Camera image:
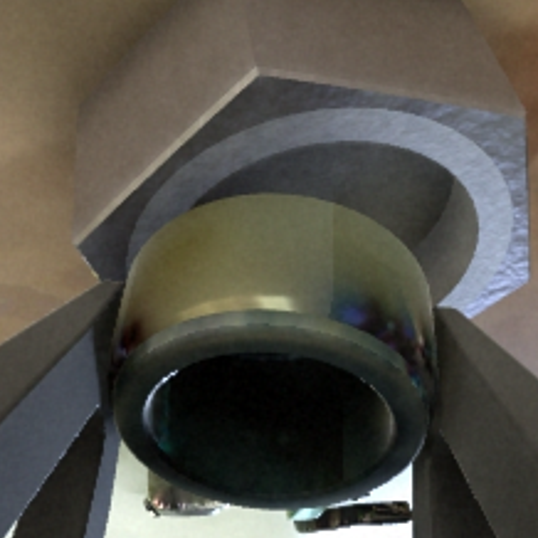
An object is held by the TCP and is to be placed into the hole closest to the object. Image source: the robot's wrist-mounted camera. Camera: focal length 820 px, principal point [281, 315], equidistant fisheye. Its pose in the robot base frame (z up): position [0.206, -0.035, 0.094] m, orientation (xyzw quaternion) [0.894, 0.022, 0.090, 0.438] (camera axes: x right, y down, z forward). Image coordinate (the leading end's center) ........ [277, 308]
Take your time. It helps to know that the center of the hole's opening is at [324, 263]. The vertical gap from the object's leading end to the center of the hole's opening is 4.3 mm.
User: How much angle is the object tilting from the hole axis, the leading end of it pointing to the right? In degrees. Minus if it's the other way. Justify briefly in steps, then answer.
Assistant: Leading end at [277, 308]
10 mm back along its center line: [273, 375]
If it were straight, that would be at [290, 380]
The difference has a component of 15.7 px to the left
At about 9.22 px/mm, that's 15.7 / 9.22 = 1.7 mm
Its back end leans asin(1.7 / 10) = 10° that way, so its leading end points to the right
So: 10
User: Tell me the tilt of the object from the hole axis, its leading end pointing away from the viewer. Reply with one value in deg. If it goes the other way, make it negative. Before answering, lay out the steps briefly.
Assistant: If it were straight, the object would be seen about 53° from end-on
It's seen about 46° from end-on
Its back end leans 53 - 46 = 7° toward the viewer, so its leading end points away from the viewer
So: 7
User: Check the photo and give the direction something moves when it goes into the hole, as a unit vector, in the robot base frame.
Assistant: [0.00, 0.00, -1.00]
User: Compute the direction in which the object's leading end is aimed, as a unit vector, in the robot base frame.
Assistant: [0.20, -0.08, -0.98]
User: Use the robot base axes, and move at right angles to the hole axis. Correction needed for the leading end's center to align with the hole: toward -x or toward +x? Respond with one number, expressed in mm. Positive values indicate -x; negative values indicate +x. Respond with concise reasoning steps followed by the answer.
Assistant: Move to the right ≈ 6.4 mm, along [0.96, 0.26, 0.00]
Move away from the viewer ≈ -1.1 mm, along [0.26, -0.96, 0.00]
x: 6.4 × 0.96 + -1.1 × 0.26 = 5.9 mm
So: -5.9
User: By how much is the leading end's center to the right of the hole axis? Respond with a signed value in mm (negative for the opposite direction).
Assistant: -6.4
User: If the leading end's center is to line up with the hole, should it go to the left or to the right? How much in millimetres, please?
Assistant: Right, 6.4 mm
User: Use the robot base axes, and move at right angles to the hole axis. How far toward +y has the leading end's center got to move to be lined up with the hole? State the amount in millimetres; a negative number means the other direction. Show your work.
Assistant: Move to the right ≈ 6.4 mm, along [0.96, 0.26, 0.00]
Move away from the viewer ≈ -1.1 mm, along [0.26, -0.96, 0.00]
y: 6.4 × 0.26 + -1.1 × -0.96 = 2.7 mm
So: 2.7
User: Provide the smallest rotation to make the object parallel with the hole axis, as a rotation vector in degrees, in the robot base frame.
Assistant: [5, 11, 0]
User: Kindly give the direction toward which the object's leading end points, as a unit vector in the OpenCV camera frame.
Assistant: [0.05, -0.73, 0.68]
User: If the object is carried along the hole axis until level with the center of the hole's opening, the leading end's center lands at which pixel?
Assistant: [272, 280]
